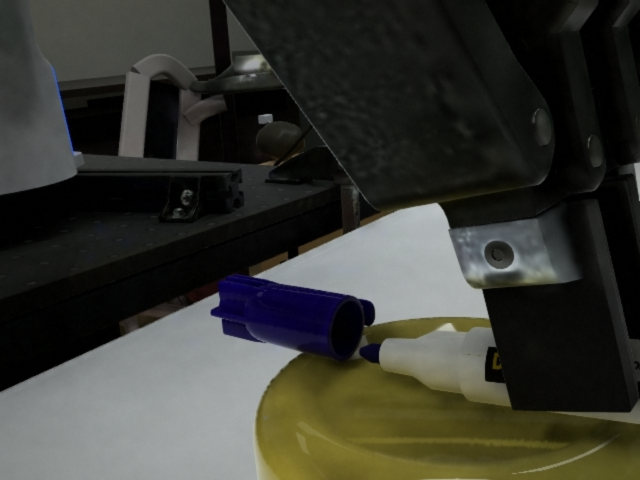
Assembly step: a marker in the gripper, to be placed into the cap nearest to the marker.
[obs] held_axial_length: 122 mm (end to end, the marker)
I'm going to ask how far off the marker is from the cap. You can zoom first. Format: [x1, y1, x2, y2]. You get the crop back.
[290, 260, 500, 470]
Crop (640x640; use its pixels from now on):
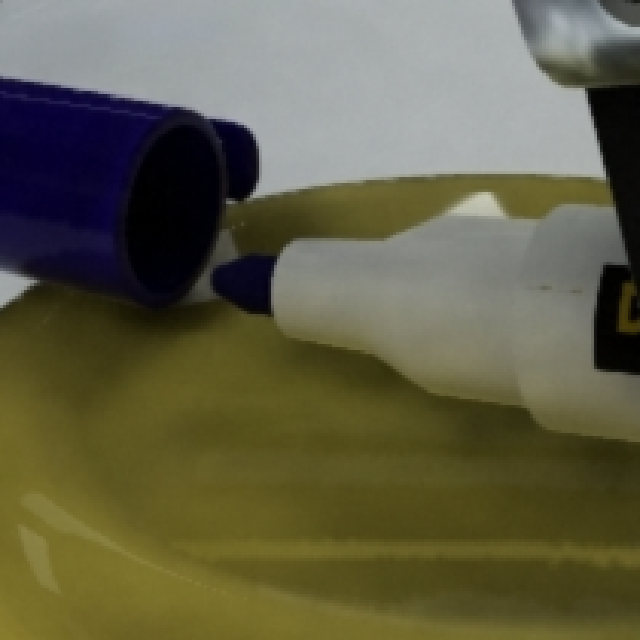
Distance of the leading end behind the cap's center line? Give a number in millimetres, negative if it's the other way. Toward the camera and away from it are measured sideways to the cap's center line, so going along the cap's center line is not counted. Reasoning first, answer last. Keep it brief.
Leading end at [212, 279], cap at [174, 209]
Gap along the axis ≈ 6.7 mm
Pushed straight in, it lands at [138, 262]
Its miss has a component of 24.0 px toward the viewer
Scale that way ≈ 6.96 px/mm
Offset = 24.0 / 6.96 = 3.4 mm
Answer: -3.4
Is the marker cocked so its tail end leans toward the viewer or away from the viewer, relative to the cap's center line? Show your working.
If it were straight, the marker would be seen about 59° from end-on
It's seen about 56° from end-on
Its tail end leans 59 - 56 = 3° toward the viewer, so its leading end points away from the viewer
Answer: Toward
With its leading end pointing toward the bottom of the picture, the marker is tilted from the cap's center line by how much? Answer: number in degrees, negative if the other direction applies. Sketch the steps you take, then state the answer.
Leading end at [212, 279]
30 mm back along its center line: [584, 318]
If it were straight, that would be at [589, 365]
The difference has a component of 45.1 px toward the top of the picture
At about 15.09 px/mm, that's 45.1 / 15.09 = 3.0 mm
Its tail end leans asin(3.0 / 30) = 6° that way, so its leading end points toward the bottom of the picture
Answer: 6
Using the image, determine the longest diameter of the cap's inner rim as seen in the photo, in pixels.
171 px
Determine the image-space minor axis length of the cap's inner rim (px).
90 px
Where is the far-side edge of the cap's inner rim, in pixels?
[217, 219]
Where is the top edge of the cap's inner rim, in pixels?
[192, 125]
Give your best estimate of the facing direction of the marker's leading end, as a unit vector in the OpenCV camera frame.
[-0.79, 0.00, 0.61]
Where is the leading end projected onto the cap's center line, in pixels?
[247, 225]
